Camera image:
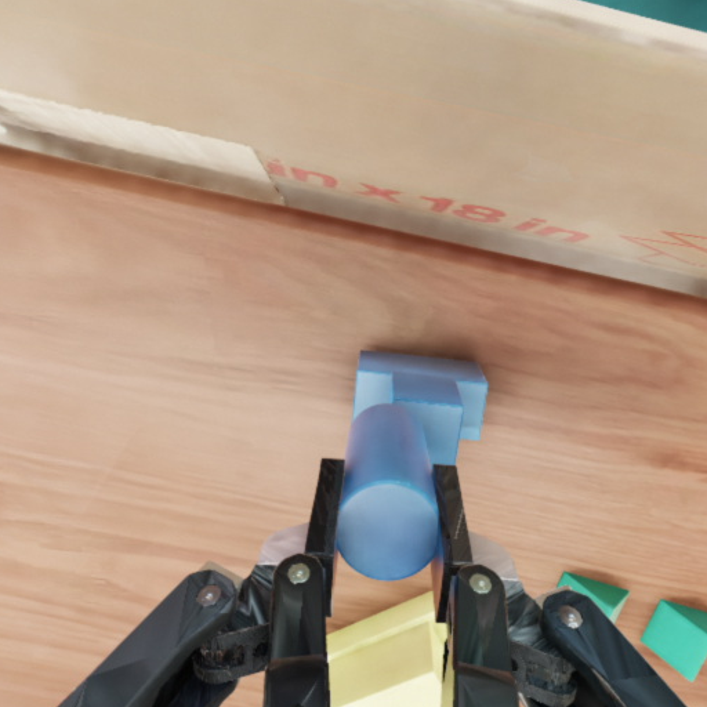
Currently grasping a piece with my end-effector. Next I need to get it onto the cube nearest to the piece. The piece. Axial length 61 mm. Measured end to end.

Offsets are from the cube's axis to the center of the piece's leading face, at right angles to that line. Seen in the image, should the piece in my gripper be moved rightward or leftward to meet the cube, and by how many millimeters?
Rightward, 14.9 mm

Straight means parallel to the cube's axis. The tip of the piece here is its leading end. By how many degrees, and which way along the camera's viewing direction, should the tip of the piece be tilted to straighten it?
5° toward the camera

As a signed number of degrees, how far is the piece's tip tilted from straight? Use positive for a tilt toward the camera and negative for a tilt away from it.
-5°

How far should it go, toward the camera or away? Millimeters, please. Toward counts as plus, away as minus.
-2.8 mm

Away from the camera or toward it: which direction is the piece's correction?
Away from the camera.

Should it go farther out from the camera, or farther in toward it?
Farther out from the camera, 2.8 mm.
